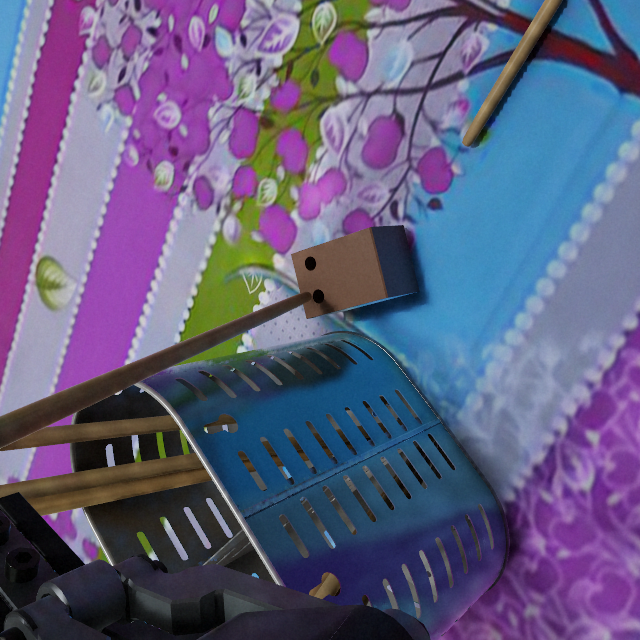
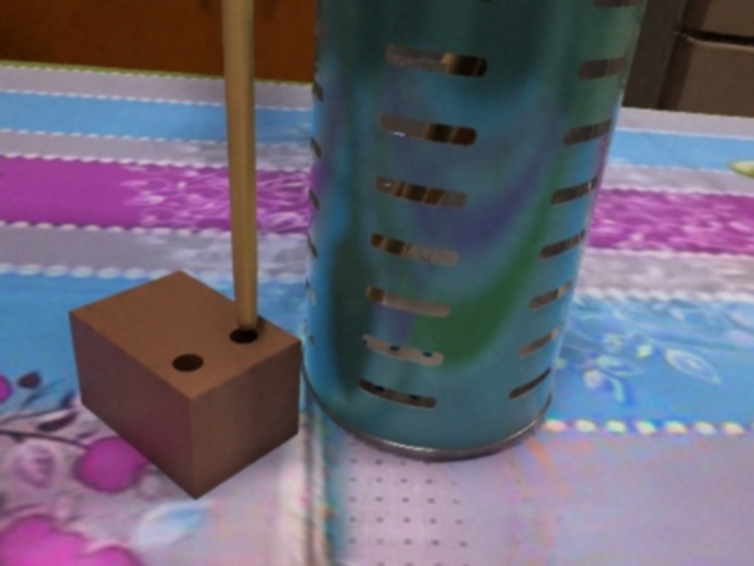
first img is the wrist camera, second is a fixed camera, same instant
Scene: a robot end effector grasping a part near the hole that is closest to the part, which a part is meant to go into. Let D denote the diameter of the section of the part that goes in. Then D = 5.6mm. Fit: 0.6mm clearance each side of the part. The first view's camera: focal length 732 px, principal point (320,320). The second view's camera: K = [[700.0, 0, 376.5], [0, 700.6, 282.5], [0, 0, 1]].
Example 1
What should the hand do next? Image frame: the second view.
Swing the part's rear end 13° nearer to the camera, pivoting on its leading end. Shift the part 0.7 mm to the left and 2.9 mm further from the camera. Then guide it straight in.
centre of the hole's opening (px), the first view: (318,296)
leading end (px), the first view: (308,295)
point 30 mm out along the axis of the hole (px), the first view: (277,303)
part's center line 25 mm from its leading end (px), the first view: (284,306)
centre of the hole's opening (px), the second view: (243,335)
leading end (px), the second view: (246,329)
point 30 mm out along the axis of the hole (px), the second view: (243,219)
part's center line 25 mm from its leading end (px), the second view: (243,222)
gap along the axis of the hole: 3.7 mm
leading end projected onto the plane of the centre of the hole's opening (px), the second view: (247,342)
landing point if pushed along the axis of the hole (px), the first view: (313,294)
